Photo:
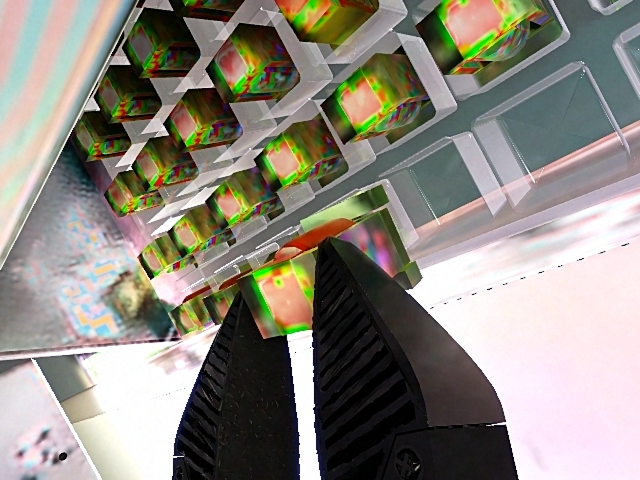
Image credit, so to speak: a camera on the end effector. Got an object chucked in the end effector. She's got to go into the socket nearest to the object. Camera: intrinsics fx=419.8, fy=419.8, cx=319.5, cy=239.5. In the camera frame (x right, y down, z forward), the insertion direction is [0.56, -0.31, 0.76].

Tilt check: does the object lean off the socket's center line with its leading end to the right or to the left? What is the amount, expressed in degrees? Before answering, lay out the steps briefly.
Leading end at (371, 240)
50 mm back along its center line: (289, 296)
If it were straight, that would be at (287, 296)
The difference has a component of 2.2 px to the right
At about 2.99 px/mm, that's 2.2 / 2.99 = 0.7 mm
Its rear end leans asin(0.7 / 50) = 1° that way, so its leading end points to the left
=> left, 1°
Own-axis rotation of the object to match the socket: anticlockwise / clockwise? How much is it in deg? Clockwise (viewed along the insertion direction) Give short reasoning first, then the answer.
Across its leading end, its midline runs from (354, 202) to (388, 277)
Matched to the socket, that would run from (351, 203) to (391, 276)
So it's rolled about 5° clockwise
=> anticlockwise, 5°
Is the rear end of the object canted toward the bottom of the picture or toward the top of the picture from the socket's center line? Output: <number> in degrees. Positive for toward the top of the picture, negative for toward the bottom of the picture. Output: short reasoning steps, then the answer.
Leading end at (371, 240)
50 mm back along its center line: (289, 296)
If it were straight, that would be at (287, 296)
The difference has a component of 0.7 px toward the top of the picture
At about 3.12 px/mm, that's 0.7 / 3.12 = 0.2 mm
Its rear end leans asin(0.2 / 50) = 0° that way
=> 0
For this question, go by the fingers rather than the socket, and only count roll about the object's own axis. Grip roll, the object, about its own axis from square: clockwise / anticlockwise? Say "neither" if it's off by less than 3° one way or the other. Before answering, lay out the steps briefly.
Across its leading end, its midline runs from (354, 202) to (388, 277)
Square in the fingers, that would run from (350, 203) to (391, 276)
So it's rolled about 7° clockwise
=> clockwise
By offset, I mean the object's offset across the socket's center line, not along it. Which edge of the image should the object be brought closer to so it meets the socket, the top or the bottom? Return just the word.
top
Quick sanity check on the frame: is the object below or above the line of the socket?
Below
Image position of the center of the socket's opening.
(430, 199)
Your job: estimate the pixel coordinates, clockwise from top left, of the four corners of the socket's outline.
(372, 178), (449, 133), (496, 222), (413, 256)
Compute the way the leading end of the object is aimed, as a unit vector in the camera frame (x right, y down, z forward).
[0.55, -0.31, 0.77]
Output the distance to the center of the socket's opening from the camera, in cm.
18.8 cm
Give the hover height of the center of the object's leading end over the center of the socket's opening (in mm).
40.5 mm
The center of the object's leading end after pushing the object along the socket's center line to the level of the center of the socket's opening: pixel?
(414, 211)
